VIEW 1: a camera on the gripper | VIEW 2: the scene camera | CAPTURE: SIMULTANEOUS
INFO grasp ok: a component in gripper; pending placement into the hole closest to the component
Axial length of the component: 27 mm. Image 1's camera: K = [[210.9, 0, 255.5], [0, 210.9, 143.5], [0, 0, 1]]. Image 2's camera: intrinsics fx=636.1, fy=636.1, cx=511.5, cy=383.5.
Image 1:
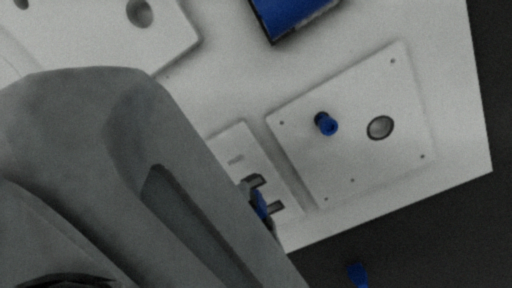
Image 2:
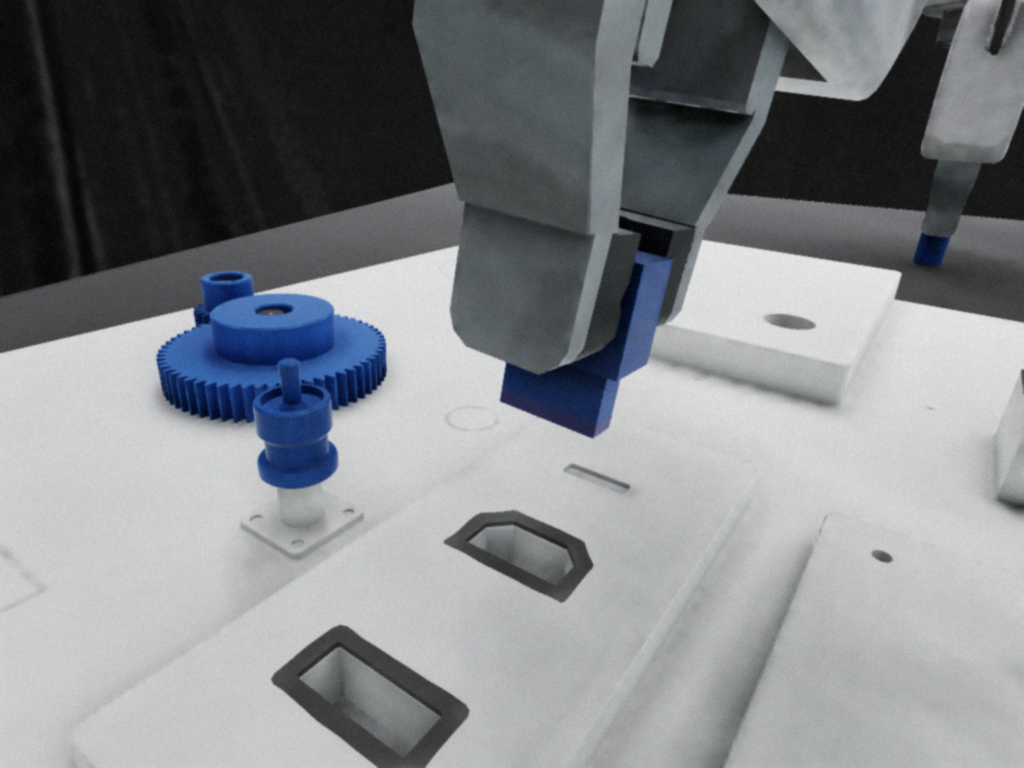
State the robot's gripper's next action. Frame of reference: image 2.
Tilt the component's back end 6.3° left and 3.9° toward the camera, pivoting on its leading end. Shift the component 3.6 mm left and 2.4 mm toward the camera. Then guide it straight in.
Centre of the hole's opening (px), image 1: [251, 182]
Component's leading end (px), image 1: [250, 196]
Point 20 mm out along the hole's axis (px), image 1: [251, 196]
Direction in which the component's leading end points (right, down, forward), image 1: [0.01, -0.30, 0.95]
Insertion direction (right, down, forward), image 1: [0.00, -0.42, 0.91]
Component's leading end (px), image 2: [556, 412]
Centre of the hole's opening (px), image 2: [524, 547]
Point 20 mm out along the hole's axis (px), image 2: [531, 446]
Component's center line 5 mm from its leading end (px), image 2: [562, 383]
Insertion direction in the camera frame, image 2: [-0.05, 0.91, 0.41]
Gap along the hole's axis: 25.1 mm
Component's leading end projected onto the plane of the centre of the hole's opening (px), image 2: [545, 540]
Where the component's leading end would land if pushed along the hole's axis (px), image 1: [251, 178]
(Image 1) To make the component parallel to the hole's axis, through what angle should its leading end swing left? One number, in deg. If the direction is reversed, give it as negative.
0.6
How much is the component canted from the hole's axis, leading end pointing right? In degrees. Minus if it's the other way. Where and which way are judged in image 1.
0.6
